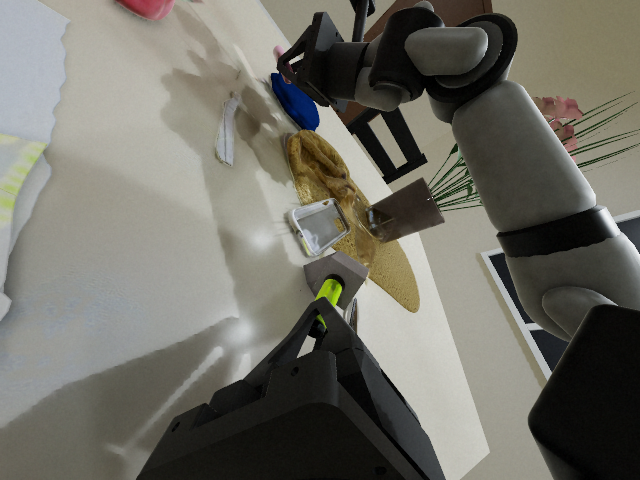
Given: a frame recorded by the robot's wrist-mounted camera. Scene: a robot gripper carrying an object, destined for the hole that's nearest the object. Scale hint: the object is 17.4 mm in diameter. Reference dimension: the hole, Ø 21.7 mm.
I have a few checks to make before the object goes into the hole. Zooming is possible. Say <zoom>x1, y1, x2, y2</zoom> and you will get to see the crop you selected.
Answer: <zoom>280, 250, 400, 370</zoom>
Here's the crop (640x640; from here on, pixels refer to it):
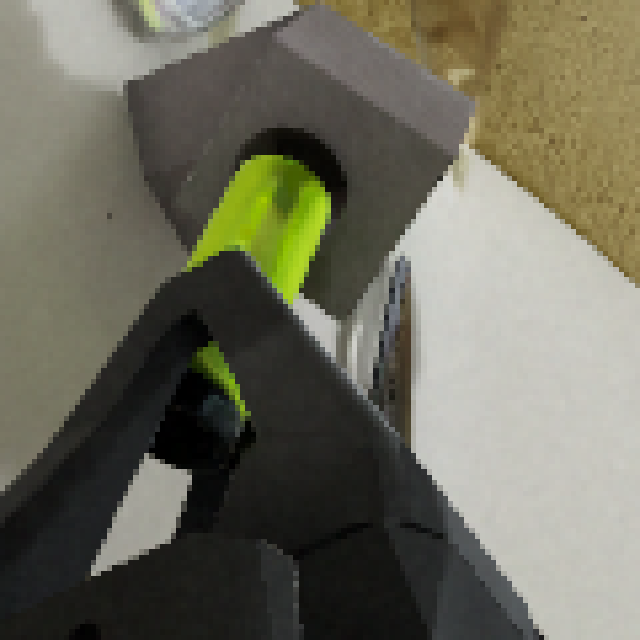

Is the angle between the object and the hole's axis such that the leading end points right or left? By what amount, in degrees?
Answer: Right, 5°

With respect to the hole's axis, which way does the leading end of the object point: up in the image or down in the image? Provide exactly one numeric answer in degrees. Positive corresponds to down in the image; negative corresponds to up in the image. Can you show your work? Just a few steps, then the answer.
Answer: Leading end at [284, 189]
30 mm back along its center line: [219, 328]
If it were straight, that would be at [229, 259]
The difference has a component of 80.1 px down in the image
At about 6.39 px/mm, that's 80.1 / 6.39 = 12.5 mm
Its back end leans asin(12.5 / 30) = 25° that way, so its leading end points up in the image
So: -25

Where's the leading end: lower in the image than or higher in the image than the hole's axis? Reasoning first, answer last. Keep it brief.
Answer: Leading end at [284, 189], hole at [287, 185]
Gap along the axis ≈ 7.4 mm
Pushed straight in, it lands at [295, 175]
Its miss has a component of 11.6 px up in the image
Scale that way ≈ 5.35 px/mm
Offset = 11.6 / 5.35 = 2.2 mm
So: Higher

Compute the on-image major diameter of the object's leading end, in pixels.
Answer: 100 px

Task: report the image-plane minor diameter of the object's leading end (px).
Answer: 65 px

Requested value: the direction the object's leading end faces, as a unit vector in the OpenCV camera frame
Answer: [0.38, -0.52, 0.76]

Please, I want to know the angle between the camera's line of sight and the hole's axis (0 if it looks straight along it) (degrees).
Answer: 25°

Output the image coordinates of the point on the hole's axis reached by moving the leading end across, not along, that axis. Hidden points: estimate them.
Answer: [276, 200]
